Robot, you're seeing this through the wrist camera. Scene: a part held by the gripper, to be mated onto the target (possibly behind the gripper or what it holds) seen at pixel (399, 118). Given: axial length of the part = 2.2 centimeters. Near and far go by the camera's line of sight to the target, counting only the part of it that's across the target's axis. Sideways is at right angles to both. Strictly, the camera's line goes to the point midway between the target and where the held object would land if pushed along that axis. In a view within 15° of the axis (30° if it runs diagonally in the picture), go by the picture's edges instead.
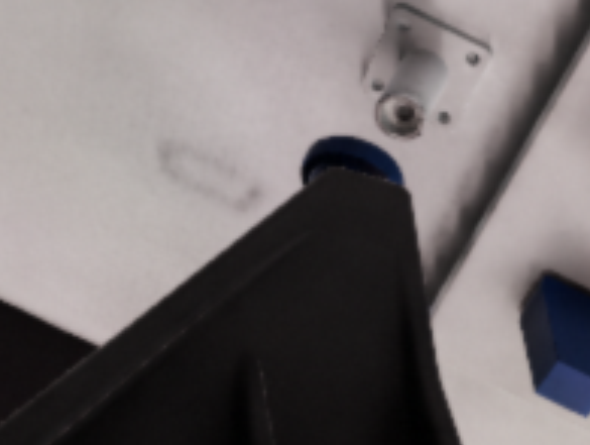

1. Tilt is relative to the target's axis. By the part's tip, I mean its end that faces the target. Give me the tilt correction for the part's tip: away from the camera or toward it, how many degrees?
Away from the camera, 15°
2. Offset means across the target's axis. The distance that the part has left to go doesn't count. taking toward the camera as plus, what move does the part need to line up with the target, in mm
-1.2 mm
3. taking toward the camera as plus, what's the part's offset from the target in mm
+1.2 mm
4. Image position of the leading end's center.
(355, 169)
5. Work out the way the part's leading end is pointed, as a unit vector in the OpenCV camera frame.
[0.26, -0.77, 0.58]
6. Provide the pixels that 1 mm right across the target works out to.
6.6
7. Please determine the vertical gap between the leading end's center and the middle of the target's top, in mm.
18.4
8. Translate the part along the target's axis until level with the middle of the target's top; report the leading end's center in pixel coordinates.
(390, 105)
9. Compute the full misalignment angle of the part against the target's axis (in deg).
16
